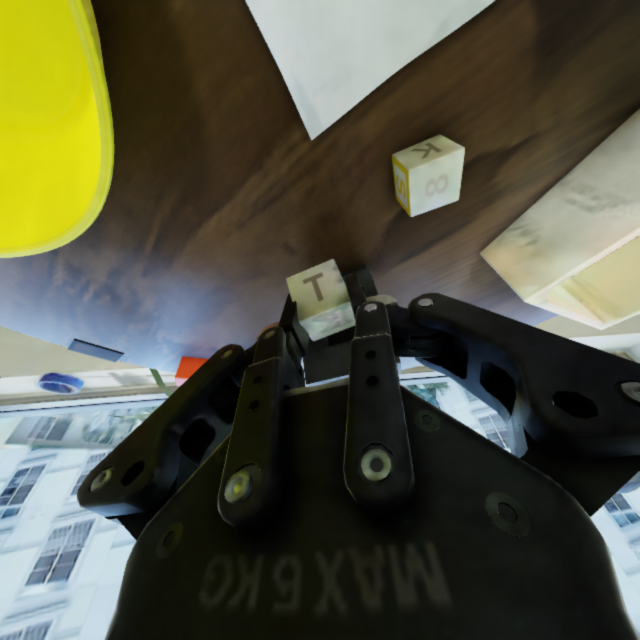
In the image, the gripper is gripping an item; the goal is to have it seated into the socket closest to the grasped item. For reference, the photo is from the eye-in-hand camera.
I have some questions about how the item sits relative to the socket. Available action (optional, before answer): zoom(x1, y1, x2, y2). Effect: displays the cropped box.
zoom(280, 240, 430, 390)
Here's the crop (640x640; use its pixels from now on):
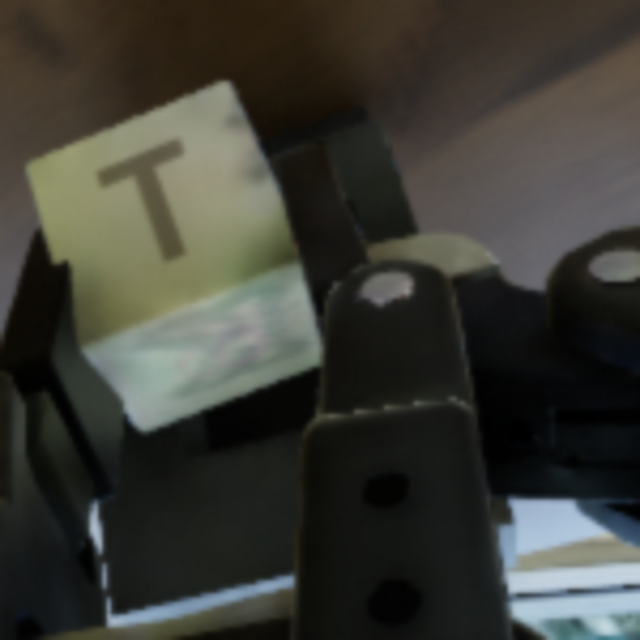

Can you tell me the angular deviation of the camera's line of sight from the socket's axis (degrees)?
28

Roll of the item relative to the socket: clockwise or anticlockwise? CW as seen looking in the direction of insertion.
anticlockwise

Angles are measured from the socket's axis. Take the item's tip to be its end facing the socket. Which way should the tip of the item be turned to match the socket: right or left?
Right

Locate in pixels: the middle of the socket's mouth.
(271, 325)

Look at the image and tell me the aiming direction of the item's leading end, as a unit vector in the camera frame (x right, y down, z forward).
[0.25, 0.43, 0.87]

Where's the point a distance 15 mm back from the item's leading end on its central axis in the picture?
(181, 265)

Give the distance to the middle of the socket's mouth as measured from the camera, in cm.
14.6 cm

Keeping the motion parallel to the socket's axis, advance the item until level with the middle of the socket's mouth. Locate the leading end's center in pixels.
(216, 330)

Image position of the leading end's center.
(205, 314)

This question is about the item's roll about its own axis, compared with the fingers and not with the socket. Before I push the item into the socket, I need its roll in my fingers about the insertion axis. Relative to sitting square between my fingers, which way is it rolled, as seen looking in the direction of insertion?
Counterclockwise

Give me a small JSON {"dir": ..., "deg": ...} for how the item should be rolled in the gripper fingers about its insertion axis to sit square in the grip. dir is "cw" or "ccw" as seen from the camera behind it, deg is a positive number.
{"dir": "cw", "deg": 9}

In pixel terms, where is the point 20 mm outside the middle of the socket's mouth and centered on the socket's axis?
(236, 266)

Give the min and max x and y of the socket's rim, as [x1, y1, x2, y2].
[149, 197, 413, 460]
